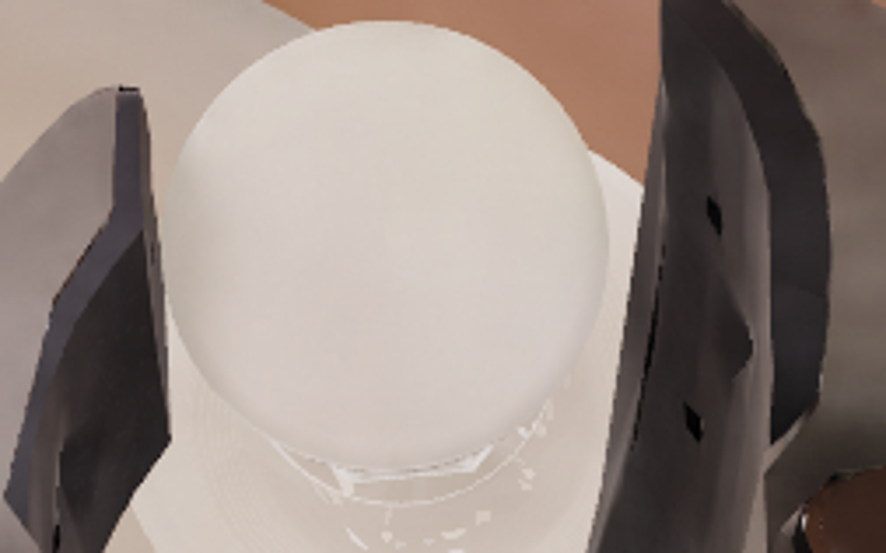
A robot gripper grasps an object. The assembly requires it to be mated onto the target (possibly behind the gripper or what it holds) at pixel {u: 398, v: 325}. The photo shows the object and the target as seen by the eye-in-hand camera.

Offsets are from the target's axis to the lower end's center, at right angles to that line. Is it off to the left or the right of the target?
left
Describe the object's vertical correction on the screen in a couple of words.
Move it down
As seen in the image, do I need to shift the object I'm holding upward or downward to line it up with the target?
downward
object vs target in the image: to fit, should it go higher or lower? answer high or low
low
